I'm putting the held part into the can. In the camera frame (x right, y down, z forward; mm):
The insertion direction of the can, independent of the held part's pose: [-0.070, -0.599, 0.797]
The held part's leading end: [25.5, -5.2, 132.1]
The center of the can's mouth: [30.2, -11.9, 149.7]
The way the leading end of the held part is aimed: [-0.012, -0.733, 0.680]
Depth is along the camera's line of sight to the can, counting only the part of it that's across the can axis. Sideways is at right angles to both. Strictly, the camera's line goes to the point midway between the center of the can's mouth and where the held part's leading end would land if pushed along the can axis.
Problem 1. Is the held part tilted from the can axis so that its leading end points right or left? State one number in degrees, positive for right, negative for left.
7

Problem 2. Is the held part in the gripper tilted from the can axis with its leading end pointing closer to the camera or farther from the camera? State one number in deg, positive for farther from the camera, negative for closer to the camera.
-8

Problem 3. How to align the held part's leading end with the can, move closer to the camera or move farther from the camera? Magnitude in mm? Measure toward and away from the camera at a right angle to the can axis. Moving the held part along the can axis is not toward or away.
farther, 7.3 mm

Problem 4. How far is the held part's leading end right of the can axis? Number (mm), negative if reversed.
-3.2
